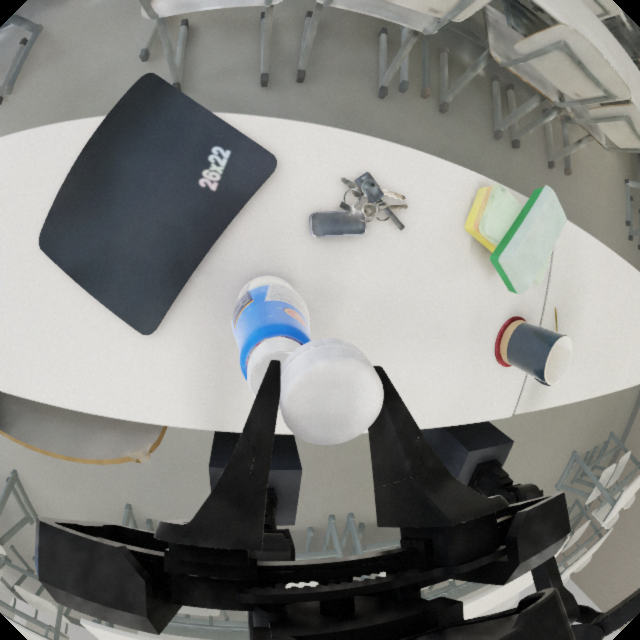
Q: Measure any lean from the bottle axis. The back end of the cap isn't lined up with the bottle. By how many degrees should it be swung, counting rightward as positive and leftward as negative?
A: +3°

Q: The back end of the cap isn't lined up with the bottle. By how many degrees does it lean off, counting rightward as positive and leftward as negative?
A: -3°

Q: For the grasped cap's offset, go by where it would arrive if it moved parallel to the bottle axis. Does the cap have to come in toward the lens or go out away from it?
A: out

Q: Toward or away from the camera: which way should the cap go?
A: Away from the camera

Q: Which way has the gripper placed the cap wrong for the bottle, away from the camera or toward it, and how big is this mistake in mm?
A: Toward the camera, 2.4 mm.

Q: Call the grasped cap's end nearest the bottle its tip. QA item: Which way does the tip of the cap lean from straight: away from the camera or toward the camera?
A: The tip leans 4° toward the camera.

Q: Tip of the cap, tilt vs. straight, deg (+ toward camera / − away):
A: 4°

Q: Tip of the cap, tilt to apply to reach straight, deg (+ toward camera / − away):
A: -4°

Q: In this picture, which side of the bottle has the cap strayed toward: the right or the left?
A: It has strayed toward the right.
